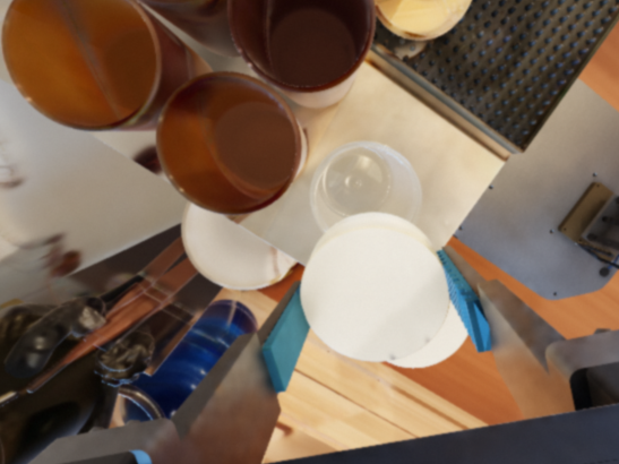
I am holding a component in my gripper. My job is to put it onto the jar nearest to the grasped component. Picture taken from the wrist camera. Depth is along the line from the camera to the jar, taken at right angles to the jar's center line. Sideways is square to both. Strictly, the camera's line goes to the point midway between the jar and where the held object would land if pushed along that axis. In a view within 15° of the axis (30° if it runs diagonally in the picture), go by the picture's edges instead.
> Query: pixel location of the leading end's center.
(373, 274)
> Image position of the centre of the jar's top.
(368, 201)
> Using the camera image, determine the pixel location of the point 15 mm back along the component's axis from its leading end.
(374, 290)
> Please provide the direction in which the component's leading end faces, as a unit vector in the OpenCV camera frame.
[0.05, -0.21, 0.98]
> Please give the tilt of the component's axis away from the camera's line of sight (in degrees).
27°
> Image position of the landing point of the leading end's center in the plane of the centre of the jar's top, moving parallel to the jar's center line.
(370, 263)
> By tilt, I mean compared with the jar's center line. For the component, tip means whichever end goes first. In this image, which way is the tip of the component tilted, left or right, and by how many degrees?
Right, 7 degrees
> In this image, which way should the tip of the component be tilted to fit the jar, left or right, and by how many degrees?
Left, 7 degrees
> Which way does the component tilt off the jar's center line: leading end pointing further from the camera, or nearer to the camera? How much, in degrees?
nearer, 1°
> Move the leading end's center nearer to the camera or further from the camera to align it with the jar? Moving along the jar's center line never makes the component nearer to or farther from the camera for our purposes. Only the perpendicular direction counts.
nearer
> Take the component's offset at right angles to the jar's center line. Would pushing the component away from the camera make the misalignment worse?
Yes
